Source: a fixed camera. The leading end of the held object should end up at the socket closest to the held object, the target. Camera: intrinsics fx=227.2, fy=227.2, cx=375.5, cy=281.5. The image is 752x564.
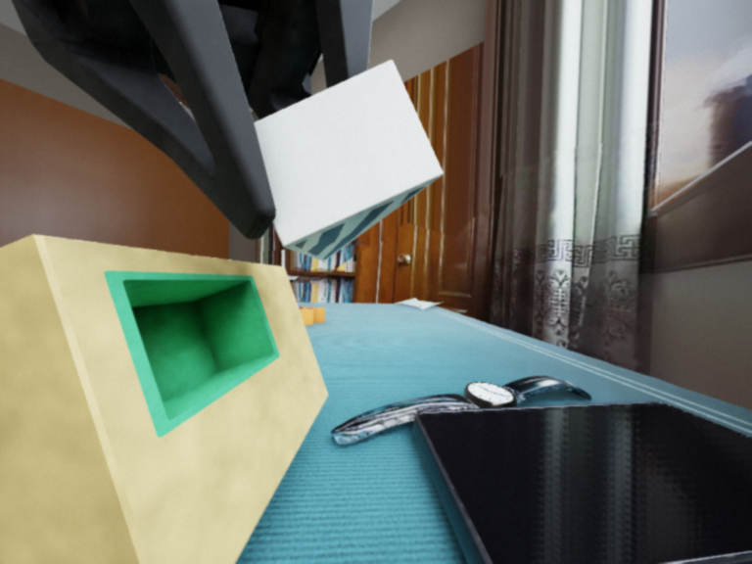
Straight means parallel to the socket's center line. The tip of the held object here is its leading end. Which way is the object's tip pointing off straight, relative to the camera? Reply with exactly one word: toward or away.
toward
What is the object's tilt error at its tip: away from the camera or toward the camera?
The tip is off by 4° toward the camera.
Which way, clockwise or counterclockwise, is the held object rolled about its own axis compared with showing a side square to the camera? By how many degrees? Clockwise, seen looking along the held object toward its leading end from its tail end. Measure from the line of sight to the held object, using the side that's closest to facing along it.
Clockwise, 23°
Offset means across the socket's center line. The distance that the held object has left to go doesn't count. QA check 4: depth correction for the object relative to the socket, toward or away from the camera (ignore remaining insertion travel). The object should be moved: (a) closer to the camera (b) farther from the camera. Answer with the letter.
a
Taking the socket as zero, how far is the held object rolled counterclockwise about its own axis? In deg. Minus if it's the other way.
2
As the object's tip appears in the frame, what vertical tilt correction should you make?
Tip tilted up
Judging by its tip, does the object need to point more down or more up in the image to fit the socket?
up
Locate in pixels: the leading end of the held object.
[290, 215]
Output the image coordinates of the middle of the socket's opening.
[222, 328]
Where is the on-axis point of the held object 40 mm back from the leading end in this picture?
[404, 162]
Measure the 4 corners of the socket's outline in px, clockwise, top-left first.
[121, 279], [250, 280], [275, 354], [168, 421]
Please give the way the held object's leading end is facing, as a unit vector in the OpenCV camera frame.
[-0.91, 0.41, 0.01]
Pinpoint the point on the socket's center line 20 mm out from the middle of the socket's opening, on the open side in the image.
[285, 306]
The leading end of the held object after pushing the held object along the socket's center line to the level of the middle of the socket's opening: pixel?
[213, 244]
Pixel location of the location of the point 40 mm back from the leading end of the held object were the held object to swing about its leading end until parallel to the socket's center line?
[409, 169]
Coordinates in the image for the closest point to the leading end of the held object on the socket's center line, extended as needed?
[309, 297]
